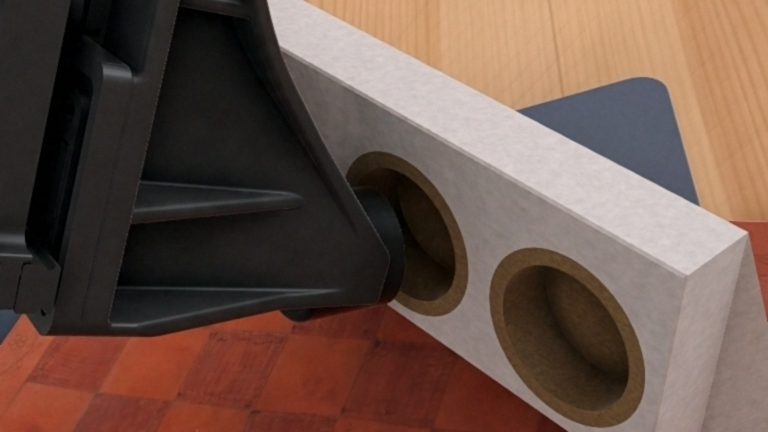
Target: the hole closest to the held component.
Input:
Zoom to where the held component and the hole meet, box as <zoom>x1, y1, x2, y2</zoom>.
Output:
<zoom>260, 110, 490, 340</zoom>
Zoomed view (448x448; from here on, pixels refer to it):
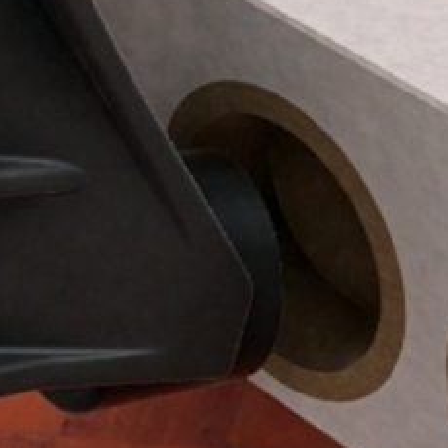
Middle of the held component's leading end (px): (221, 263)
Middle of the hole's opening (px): (278, 244)
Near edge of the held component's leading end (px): (276, 231)
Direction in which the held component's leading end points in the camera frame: [0.85, -0.14, 0.51]
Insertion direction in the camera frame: [0.73, -0.39, 0.56]
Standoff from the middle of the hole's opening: 4.0 mm
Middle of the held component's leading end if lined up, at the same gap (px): (254, 257)
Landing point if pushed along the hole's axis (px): (245, 250)

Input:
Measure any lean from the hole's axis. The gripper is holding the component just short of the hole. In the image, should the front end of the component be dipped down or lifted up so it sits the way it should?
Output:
up

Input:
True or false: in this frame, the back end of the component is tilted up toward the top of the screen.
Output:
True

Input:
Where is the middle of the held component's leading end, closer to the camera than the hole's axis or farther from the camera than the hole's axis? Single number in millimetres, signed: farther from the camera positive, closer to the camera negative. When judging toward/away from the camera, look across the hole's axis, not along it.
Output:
+7.0

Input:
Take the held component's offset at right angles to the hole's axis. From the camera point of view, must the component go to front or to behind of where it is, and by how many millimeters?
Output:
To front, 7.0 mm

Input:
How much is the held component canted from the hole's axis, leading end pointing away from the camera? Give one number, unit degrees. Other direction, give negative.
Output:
-1
